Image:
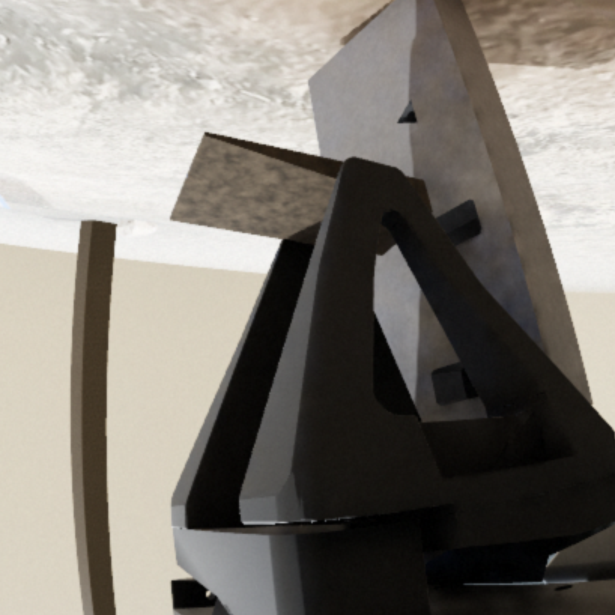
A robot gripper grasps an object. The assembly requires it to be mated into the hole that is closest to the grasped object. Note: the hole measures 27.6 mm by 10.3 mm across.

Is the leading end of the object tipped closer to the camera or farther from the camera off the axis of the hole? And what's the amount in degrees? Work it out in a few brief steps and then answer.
Leading end at (403, 219)
50 mm back along its center line: (213, 185)
If it were straight, that would be at (231, 187)
The difference has a component of 23.3 px farther from the camera
At about 2.07 px/mm, that's 23.3 / 2.07 = 11.3 mm
Its rear end leans asin(11.3 / 50) = 13° that way, so its leading end points closer to the camera
So: closer, 13 deg

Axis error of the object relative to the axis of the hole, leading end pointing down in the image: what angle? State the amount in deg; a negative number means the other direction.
0

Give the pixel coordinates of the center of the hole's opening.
(439, 235)

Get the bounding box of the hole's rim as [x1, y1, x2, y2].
[401, 197, 482, 269]

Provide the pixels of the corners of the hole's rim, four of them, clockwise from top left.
(401, 237), (472, 197), (482, 232), (408, 269)

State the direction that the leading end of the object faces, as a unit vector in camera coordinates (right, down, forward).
[0.88, 0.15, 0.46]

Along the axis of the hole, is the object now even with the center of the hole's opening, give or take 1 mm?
no

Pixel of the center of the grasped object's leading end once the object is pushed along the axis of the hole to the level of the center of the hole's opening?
(439, 226)
